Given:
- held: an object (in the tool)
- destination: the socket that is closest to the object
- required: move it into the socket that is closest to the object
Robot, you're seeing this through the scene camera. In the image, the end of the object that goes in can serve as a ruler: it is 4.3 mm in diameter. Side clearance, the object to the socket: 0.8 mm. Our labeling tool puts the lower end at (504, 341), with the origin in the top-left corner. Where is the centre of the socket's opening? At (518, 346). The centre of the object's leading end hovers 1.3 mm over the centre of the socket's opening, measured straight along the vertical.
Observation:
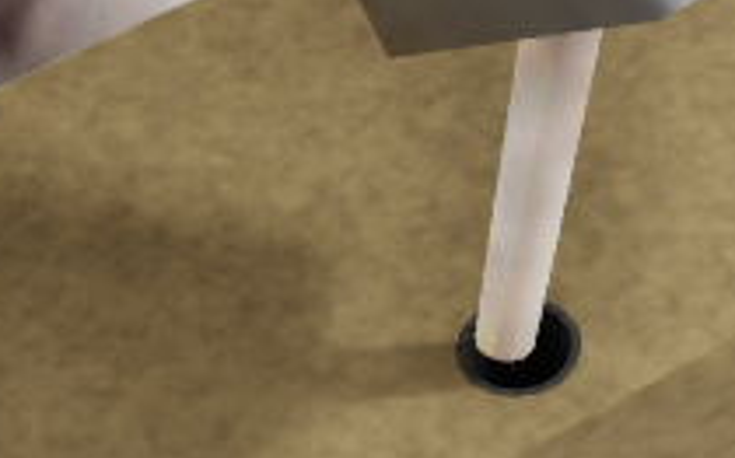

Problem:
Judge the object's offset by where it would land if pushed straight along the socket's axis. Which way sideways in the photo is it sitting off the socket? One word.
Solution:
left
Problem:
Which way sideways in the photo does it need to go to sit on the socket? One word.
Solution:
right
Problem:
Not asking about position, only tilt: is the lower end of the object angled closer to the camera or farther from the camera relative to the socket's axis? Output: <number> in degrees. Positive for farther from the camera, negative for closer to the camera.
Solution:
-10
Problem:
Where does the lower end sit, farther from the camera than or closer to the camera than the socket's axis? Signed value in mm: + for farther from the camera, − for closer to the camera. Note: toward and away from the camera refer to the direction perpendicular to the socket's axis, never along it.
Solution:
-0.5
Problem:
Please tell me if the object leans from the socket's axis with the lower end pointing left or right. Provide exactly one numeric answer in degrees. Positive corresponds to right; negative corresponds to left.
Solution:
-12
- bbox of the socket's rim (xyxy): [465, 305, 571, 388]
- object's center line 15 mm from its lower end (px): (540, 125)
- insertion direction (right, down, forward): [-0.01, 0.61, 0.79]
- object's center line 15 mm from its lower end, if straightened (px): (481, 161)
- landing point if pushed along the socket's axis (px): (506, 355)
